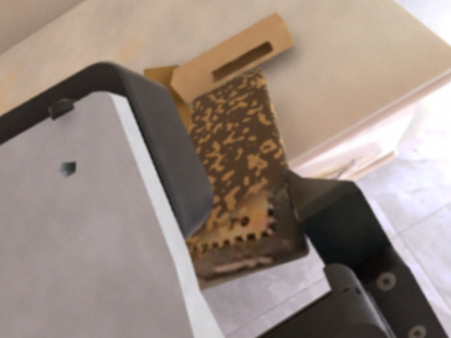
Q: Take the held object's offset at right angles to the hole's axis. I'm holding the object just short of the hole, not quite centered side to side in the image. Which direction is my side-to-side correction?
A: Rightward.
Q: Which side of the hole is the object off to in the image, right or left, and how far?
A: Left, 16.6 mm
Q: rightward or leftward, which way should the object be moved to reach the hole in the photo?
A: rightward
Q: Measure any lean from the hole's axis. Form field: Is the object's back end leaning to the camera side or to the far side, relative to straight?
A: The back end leans 6° to the far side.
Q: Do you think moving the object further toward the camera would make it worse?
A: No
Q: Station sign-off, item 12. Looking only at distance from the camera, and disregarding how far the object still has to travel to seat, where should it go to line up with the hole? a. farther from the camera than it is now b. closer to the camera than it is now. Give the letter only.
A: b
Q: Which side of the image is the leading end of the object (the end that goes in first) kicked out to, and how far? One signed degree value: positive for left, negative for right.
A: -4°
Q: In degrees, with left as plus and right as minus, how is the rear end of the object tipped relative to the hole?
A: +4°
